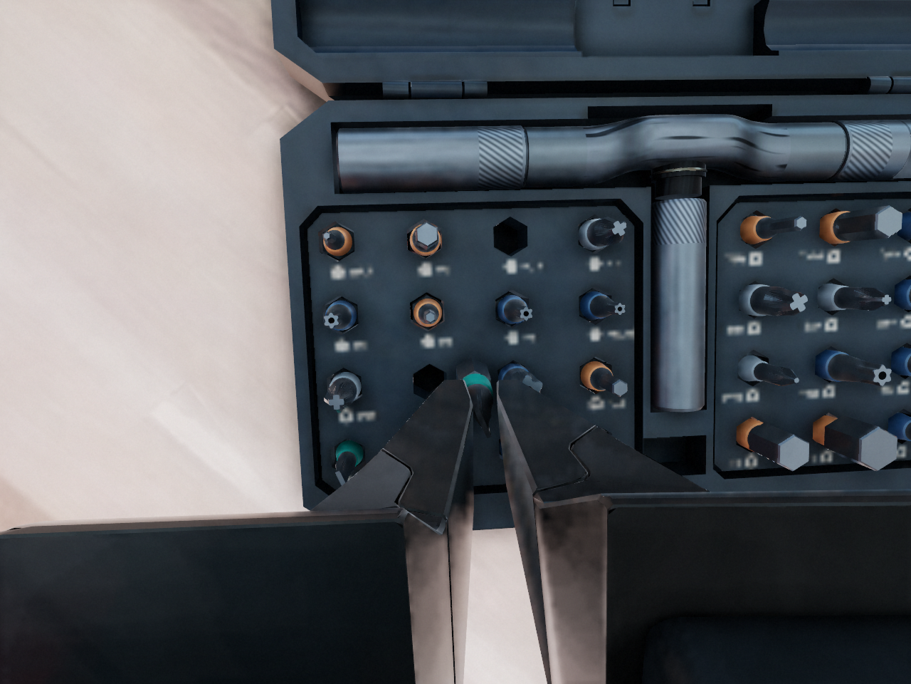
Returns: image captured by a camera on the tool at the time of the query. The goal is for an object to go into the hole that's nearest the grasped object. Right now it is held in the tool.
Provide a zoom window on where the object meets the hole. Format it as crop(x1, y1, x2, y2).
crop(360, 300, 550, 490)
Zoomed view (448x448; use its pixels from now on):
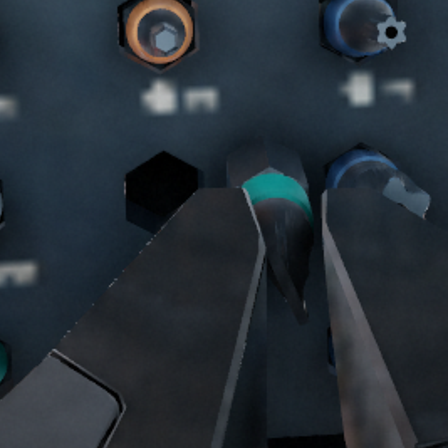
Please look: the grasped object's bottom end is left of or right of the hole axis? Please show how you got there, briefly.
Leading end at (262, 172), hole at (164, 195)
Gap along the axis ≈ 1.6 mm
Pushed straight in, it lands at (260, 169)
Its miss has a component of 95.4 px right
Scale that way ≈ 11.1 px/mm
Offset = 95.4 / 11.1 = 8.6 mm
=> Right
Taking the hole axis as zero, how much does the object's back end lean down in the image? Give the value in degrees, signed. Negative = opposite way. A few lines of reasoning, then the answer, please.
Leading end at (262, 172)
20 mm back along its center line: (281, 258)
If it were straight, that would be at (289, 214)
The difference has a component of 44.6 px down in the image
At about 13.19 px/mm, that's 44.6 / 13.19 = 3.4 mm
Its back end leans asin(3.4 / 20) = 10° that way, so its leading end points up in the image
=> 10
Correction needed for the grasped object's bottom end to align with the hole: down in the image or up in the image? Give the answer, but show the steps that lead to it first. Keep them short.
Leading end at (262, 172), hole at (164, 195)
Gap along the axis ≈ 1.6 mm
Pushed straight in, it lands at (260, 169)
Its miss has a component of 25.1 px up in the image
Scale that way ≈ 10.99 px/mm
Offset = 25.1 / 10.99 = 2.3 mm
=> Down
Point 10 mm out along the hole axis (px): (168, 216)
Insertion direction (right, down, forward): [-0.08, -0.10, 0.99]
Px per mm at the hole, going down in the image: 11.0
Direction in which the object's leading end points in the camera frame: [-0.05, -0.27, 0.96]
